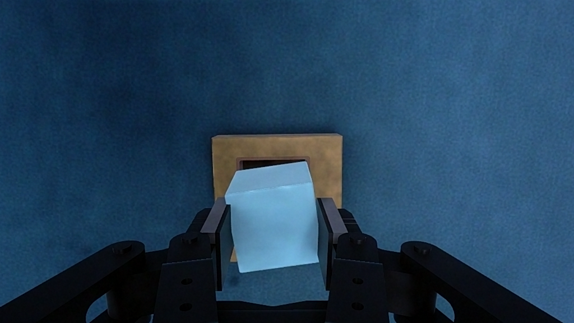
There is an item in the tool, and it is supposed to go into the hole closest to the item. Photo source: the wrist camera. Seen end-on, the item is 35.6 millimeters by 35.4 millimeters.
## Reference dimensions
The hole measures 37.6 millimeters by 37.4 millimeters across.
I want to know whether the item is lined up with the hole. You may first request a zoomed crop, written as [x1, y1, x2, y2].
[200, 110, 360, 270]
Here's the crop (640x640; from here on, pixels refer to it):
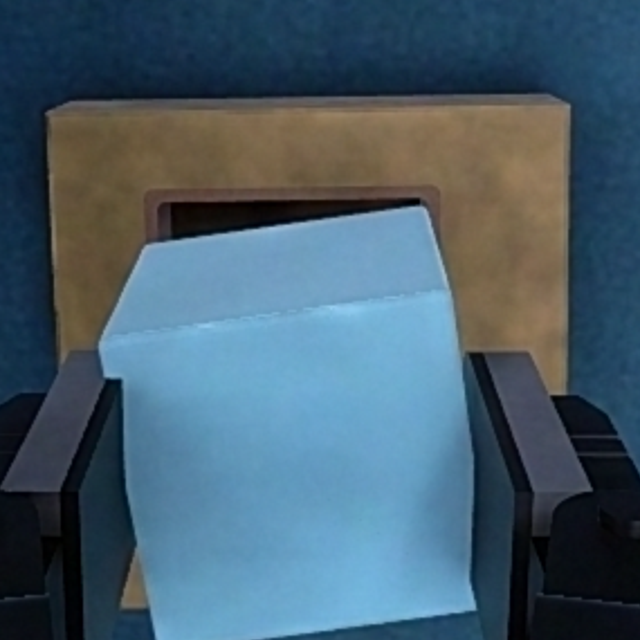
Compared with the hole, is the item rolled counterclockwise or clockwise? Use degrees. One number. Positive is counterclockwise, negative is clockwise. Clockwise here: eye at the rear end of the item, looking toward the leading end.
7
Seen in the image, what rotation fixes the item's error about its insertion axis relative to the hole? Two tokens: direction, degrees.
clockwise 7
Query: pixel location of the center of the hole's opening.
[295, 330]
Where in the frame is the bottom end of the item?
[305, 356]
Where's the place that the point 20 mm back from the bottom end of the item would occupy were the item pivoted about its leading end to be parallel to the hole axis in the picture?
[302, 402]
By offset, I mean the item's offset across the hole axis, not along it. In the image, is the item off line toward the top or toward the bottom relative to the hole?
Toward the top
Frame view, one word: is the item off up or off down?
up
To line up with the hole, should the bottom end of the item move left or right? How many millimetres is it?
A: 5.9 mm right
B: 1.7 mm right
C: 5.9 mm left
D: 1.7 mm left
D
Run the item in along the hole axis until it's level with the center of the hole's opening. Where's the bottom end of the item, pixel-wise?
[307, 320]
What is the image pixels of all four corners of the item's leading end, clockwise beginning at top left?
[142, 243], [426, 202], [461, 464], [190, 502]
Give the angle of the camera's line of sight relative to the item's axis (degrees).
20
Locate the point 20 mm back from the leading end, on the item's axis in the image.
[302, 416]
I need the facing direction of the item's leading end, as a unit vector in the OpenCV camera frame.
[-0.02, -0.24, 0.97]
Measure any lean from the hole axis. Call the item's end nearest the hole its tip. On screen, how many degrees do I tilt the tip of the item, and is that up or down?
5°, down
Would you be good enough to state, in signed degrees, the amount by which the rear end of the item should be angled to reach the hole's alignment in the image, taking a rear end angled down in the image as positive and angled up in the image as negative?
-5°
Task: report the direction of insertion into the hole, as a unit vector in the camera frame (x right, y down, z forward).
[-0.02, -0.16, 0.99]
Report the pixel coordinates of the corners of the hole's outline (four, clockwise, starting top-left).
[157, 202], [427, 197], [428, 455], [166, 460]
